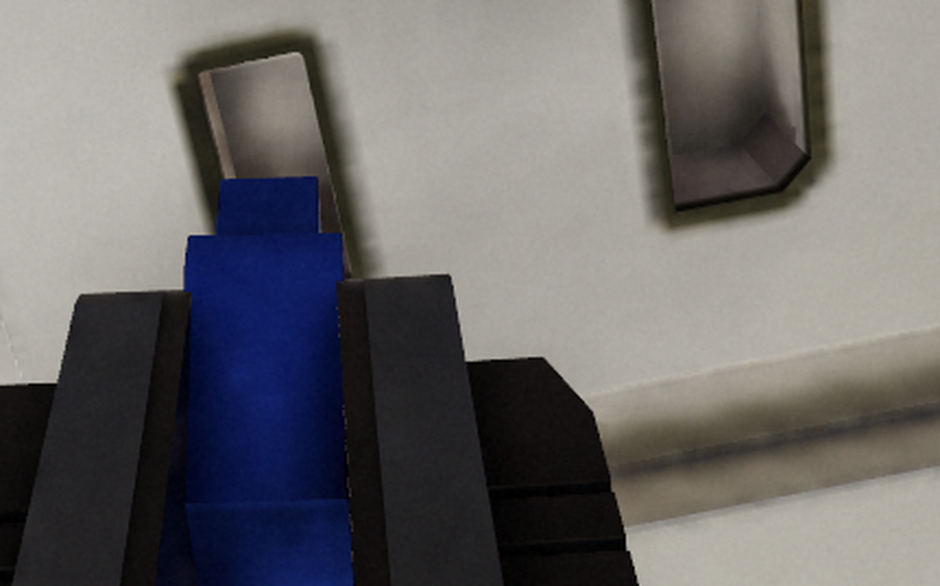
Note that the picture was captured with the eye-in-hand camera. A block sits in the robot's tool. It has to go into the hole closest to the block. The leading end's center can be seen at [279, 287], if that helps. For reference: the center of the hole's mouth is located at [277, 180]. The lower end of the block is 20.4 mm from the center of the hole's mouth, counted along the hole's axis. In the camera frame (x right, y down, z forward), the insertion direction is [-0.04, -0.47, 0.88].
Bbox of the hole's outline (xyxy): [197, 53, 352, 297]
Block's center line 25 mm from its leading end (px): [273, 550]
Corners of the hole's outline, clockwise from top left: [197, 75], [305, 53], [352, 277], [252, 297]
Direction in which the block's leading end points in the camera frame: [-0.01, -0.62, 0.79]
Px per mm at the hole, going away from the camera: 11.6
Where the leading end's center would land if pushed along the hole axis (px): [275, 179]
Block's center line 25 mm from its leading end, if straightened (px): [287, 485]
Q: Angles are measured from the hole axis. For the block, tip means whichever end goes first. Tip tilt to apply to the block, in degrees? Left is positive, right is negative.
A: +2°
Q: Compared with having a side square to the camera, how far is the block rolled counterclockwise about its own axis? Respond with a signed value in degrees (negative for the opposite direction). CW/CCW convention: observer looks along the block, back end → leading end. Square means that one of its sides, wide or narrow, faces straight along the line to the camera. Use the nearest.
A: 6
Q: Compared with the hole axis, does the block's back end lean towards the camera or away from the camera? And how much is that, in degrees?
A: Away, 10 degrees
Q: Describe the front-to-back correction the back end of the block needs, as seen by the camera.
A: Leaning toward the camera
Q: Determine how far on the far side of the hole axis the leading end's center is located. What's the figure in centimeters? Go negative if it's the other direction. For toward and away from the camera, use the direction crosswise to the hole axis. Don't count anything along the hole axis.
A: -0.01
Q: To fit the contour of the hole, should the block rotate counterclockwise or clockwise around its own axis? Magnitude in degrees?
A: Counterclockwise, 8 degrees
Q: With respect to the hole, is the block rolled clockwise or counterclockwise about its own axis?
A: Clockwise
